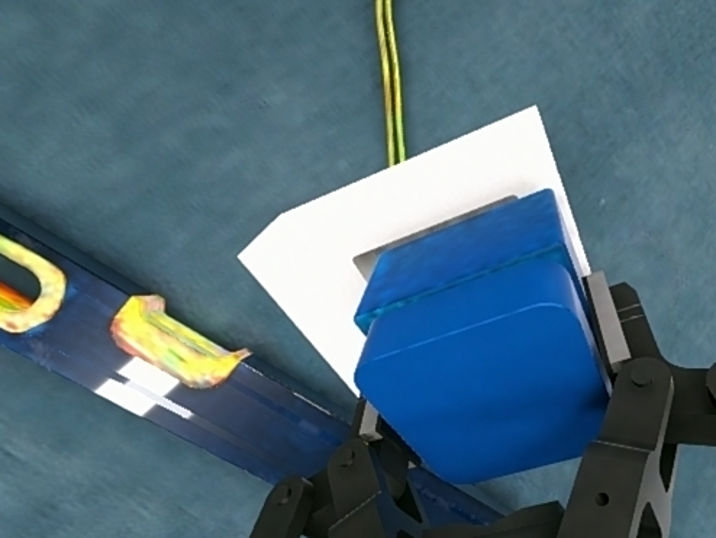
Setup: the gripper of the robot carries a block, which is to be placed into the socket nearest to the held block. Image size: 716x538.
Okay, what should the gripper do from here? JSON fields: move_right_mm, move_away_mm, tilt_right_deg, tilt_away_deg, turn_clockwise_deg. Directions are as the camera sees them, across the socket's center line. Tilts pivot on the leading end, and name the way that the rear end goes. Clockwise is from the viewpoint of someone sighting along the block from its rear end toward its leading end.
{"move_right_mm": -10.8, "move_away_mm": 6.0, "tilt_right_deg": 0, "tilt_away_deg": -3, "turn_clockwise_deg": 1}

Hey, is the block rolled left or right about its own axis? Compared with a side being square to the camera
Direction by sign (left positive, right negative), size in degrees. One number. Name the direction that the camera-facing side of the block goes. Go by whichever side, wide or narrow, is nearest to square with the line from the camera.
24
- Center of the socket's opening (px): x=469, y=299
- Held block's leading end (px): x=498, y=295
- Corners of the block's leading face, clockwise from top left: x=376, y=254, x=552, y=185, x=603, y=330, x=459, y=375
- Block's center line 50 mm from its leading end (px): x=497, y=399
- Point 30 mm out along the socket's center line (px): x=463, y=349
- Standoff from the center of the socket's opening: 5.2 mm
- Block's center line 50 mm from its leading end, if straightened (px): x=496, y=393
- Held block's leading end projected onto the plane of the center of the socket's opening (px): x=498, y=288
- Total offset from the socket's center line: 12.3 mm
